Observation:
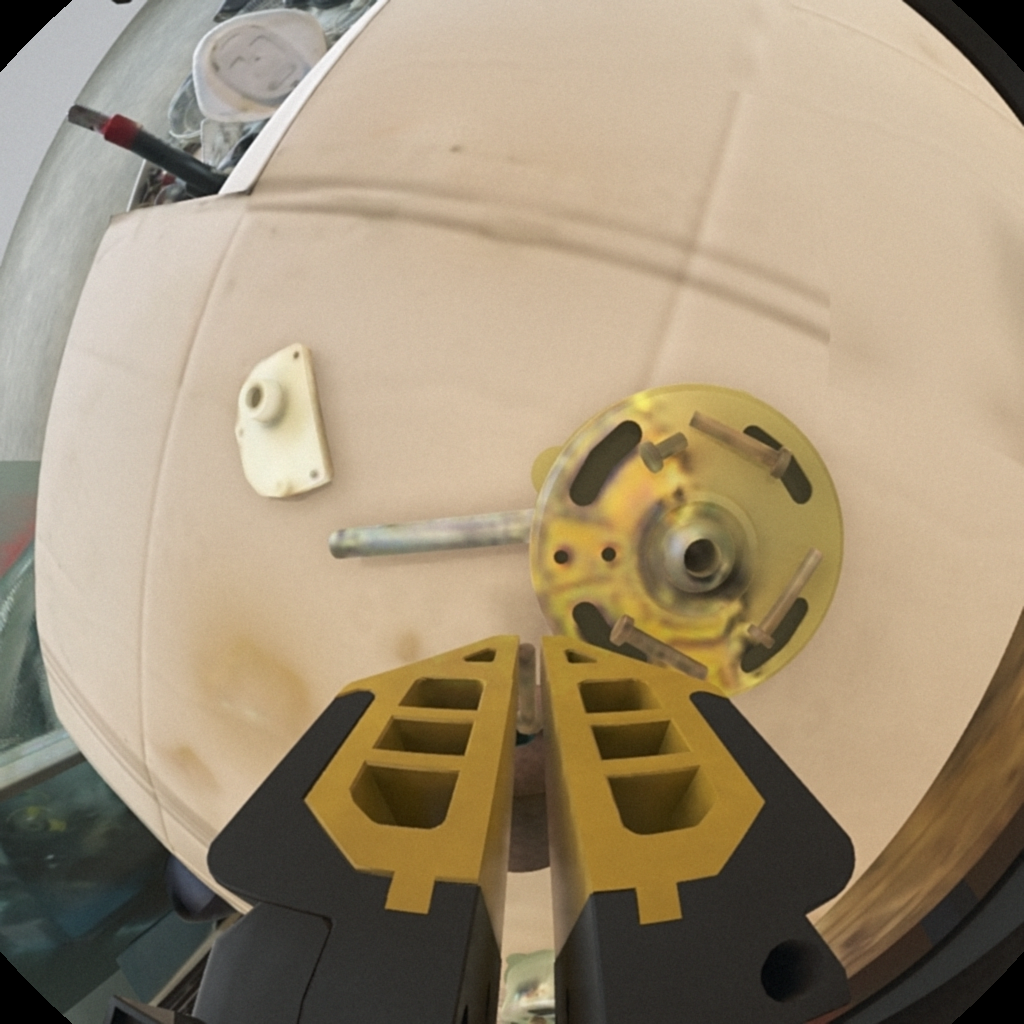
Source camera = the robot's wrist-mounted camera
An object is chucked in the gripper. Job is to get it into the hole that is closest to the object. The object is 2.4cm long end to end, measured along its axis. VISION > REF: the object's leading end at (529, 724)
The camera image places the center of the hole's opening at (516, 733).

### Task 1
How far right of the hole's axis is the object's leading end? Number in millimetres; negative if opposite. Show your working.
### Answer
Leading end at (529, 724), hole at (516, 733)
Gap along the axis ≈ 1.1 mm
Pushed straight in, it lands at (529, 727)
Its miss has a component of 12.6 px right
Scale that way ≈ 4.36 px/mm
Offset = 12.6 / 4.36 = 2.9 mm
Answer: 2.9
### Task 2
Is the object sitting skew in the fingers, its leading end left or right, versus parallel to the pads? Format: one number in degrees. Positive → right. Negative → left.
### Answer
2
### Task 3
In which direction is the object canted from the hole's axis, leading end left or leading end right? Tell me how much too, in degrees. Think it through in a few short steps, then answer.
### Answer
Leading end at (529, 724)
20 mm back along its center line: (526, 662)
If it were straight, that would be at (528, 656)
The difference has a component of 2.1 px left
At about 4.89 px/mm, that's 2.1 / 4.89 = 0.4 mm
Its back end leans asin(0.4 / 20) = 1° that way, so its leading end points right
Answer: Right, 1°
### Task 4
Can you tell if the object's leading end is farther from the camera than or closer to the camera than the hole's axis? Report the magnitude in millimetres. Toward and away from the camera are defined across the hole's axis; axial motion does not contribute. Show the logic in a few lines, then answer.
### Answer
Leading end at (529, 724), hole at (516, 733)
Gap along the axis ≈ 1.1 mm
Pushed straight in, it lands at (529, 727)
Its miss has a component of 5.6 px farther from the camera
Scale that way ≈ 3.01 px/mm
Offset = 5.6 / 3.01 = 1.9 mm
Answer: Farther, 1.9 mm
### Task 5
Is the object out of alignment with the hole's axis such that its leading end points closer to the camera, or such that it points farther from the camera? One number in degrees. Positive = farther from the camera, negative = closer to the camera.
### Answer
6
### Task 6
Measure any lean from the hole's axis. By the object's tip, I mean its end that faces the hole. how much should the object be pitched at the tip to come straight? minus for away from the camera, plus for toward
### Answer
+6°
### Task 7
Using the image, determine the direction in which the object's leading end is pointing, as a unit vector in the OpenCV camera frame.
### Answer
[0.05, 0.91, 0.42]
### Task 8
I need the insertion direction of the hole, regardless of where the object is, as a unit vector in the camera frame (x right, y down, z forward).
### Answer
[0.03, 0.95, 0.32]
